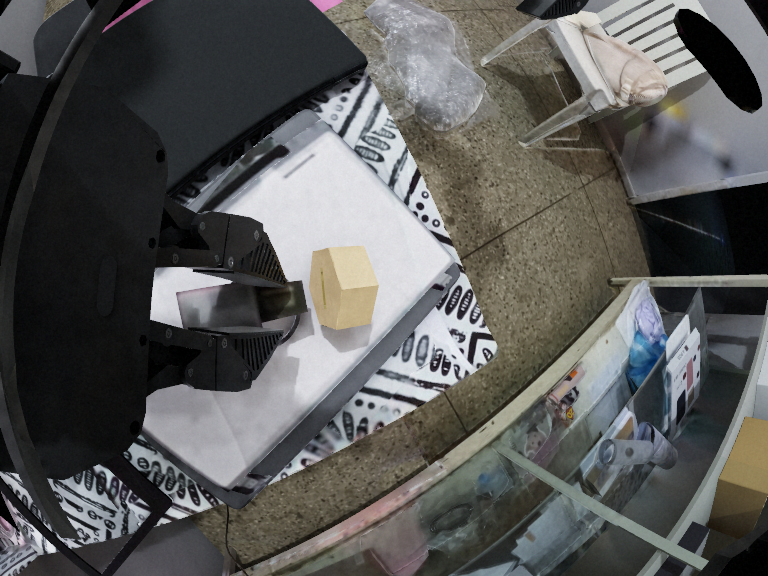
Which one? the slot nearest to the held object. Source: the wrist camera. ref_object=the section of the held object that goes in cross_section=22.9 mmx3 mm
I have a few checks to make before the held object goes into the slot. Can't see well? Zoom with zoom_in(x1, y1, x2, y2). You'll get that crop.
zoom_in(160, 160, 370, 370)
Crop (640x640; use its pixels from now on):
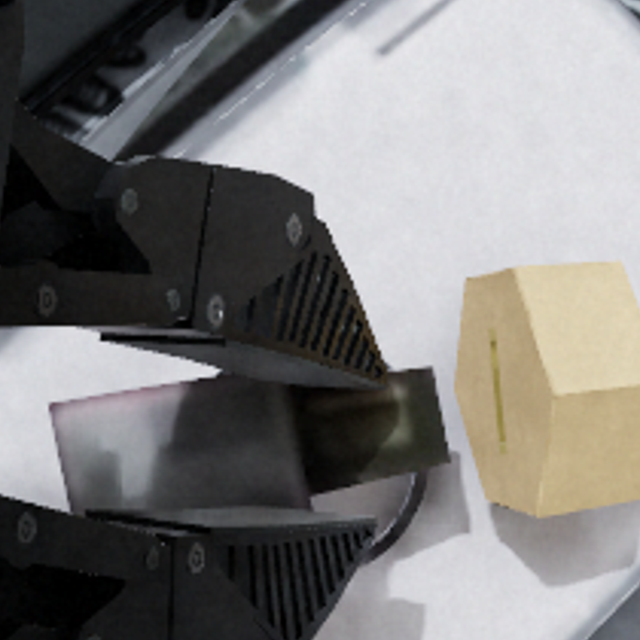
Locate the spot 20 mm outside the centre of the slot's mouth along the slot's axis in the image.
[415, 401]
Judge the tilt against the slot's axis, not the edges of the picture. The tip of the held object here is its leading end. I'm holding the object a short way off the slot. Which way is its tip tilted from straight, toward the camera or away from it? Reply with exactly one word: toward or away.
away
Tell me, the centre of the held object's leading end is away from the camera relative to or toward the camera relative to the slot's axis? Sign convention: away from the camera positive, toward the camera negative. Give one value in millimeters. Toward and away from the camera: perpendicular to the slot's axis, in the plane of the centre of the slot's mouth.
1.7
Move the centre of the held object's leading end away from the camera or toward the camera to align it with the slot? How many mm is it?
Toward, 1.7 mm
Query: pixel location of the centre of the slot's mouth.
[497, 391]
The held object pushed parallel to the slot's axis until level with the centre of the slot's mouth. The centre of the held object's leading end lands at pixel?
[496, 407]
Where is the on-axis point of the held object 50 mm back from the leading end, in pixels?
[231, 455]
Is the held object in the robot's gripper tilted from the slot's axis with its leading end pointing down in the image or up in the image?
Up
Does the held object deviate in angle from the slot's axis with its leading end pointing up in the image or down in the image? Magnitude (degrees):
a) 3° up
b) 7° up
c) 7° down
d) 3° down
a
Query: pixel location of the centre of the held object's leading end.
[442, 413]
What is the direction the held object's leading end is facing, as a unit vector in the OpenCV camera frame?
[0.77, -0.16, 0.62]
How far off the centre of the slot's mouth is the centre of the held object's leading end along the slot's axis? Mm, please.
13.5 mm
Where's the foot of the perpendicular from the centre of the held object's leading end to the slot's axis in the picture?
[442, 398]
